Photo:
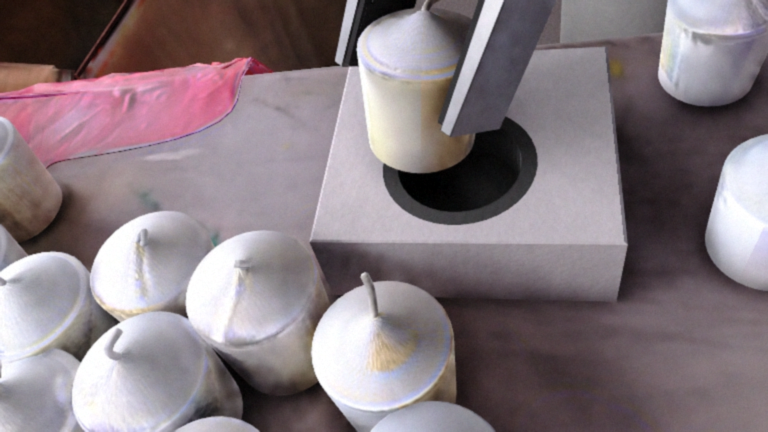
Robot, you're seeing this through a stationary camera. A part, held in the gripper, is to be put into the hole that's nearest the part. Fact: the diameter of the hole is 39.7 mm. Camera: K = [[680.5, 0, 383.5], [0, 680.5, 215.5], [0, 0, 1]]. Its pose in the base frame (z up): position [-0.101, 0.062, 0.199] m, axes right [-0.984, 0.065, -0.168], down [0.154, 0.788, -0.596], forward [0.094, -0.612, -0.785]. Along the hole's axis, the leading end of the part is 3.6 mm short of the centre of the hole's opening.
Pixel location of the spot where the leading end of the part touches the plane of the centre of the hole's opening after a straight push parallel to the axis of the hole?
(422, 148)
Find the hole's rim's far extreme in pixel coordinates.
(451, 119)
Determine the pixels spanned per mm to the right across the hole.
3.1
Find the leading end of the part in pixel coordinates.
(421, 141)
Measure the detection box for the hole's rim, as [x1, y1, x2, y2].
[398, 118, 521, 211]
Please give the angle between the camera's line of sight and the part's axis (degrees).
49 degrees
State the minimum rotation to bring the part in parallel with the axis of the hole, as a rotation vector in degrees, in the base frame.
[-5, 7, 0]
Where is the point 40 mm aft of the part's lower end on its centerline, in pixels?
(420, 34)
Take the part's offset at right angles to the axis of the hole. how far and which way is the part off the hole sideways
10.8 mm left
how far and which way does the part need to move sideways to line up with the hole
10.8 mm right
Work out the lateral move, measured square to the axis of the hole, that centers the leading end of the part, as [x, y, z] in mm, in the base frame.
[-10.8, 8.6, 0.0]
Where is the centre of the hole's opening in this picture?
(458, 162)
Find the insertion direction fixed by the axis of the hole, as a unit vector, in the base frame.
[0.00, 0.00, -1.00]
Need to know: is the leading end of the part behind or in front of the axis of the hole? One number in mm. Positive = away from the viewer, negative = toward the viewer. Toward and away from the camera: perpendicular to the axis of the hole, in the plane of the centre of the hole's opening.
8.6
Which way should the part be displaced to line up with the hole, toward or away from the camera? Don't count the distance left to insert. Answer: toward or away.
toward
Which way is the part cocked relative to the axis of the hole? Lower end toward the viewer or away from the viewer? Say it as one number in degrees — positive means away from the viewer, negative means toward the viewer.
-5
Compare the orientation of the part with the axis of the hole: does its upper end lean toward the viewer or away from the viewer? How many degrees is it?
away, 5 degrees
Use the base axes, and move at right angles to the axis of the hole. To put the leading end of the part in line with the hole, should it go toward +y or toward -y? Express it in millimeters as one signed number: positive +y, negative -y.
8.6
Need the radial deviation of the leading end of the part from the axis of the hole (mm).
13.8 mm
